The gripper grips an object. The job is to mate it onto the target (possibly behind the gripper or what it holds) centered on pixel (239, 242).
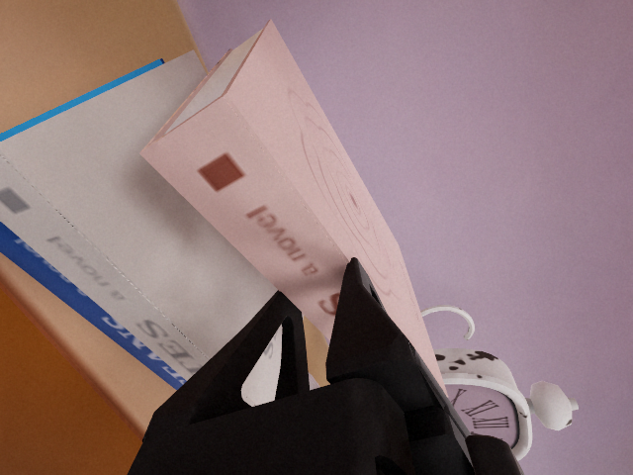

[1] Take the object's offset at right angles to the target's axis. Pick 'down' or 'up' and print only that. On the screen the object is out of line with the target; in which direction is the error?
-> down
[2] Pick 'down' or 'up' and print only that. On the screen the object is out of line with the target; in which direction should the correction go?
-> up
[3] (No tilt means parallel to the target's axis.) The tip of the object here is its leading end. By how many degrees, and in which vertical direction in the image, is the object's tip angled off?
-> 11° down
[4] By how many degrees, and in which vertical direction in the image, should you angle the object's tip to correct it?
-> 11° up
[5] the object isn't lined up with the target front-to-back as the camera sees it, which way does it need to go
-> forward, toward the camera
